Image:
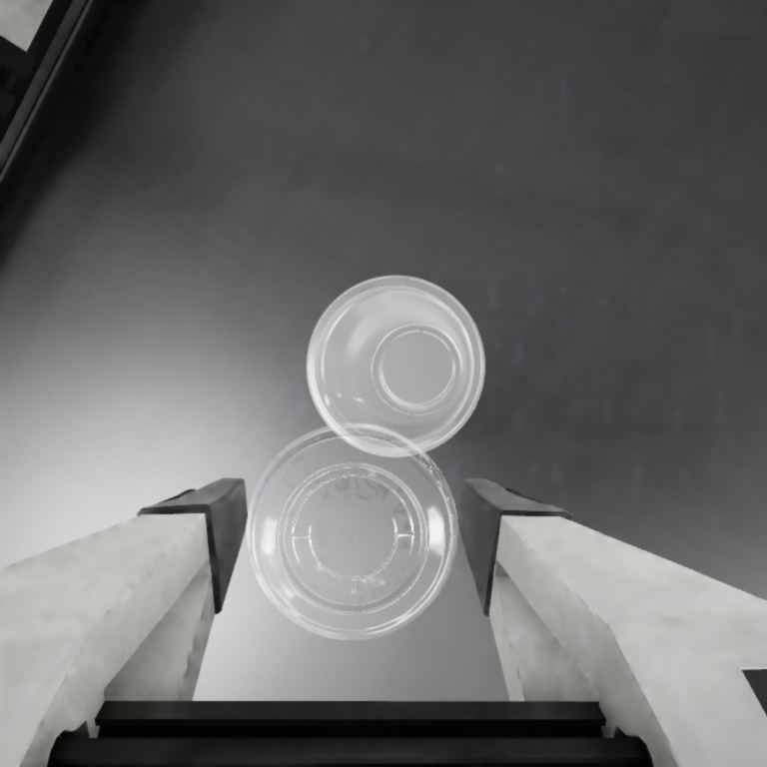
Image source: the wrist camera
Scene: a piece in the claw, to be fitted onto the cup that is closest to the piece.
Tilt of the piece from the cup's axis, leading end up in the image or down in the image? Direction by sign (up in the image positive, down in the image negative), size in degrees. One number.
-1

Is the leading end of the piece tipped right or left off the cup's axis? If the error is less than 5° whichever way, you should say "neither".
left

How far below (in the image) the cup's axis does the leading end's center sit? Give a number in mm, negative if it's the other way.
+37.1

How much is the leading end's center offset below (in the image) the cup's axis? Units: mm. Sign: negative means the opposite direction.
+37.1

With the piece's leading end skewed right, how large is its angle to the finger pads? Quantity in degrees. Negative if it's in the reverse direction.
0
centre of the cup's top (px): (392, 366)
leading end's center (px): (352, 530)
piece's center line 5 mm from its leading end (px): (352, 534)
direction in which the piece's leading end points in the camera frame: [-0.04, 0.02, 1.00]
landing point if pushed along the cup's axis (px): (367, 519)
